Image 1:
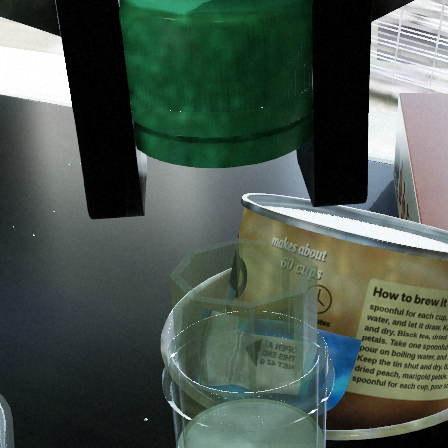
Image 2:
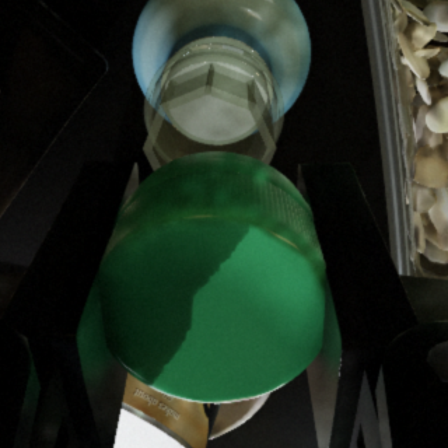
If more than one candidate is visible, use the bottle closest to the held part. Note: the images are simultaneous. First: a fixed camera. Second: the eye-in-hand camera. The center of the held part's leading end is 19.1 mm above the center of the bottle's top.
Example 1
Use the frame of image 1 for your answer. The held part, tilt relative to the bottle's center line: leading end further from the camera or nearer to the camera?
further
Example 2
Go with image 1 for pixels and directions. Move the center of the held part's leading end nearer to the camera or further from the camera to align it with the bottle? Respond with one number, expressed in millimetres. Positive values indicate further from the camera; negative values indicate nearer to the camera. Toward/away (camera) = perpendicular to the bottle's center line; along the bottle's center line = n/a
-5
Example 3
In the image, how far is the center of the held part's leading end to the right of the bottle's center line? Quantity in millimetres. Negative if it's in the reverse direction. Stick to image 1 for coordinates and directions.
-2
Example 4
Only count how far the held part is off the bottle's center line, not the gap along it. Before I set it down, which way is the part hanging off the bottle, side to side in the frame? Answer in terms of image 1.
Left
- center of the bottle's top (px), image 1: [243, 270]
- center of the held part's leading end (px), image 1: [222, 127]
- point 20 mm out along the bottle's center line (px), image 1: [238, 132]
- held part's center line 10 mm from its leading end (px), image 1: [217, 53]
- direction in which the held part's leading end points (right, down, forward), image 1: [0.02, 0.79, 0.61]
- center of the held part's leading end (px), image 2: [216, 241]
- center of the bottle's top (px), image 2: [209, 149]
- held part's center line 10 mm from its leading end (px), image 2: [214, 279]
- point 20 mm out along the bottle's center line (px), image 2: [201, 209]
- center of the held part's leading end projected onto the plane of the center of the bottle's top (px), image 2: [221, 179]
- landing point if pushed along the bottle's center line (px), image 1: [228, 254]
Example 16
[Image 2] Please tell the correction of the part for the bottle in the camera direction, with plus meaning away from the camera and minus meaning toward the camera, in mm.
-5 mm
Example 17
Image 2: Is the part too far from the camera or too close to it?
Too far from the camera, by 5 mm.
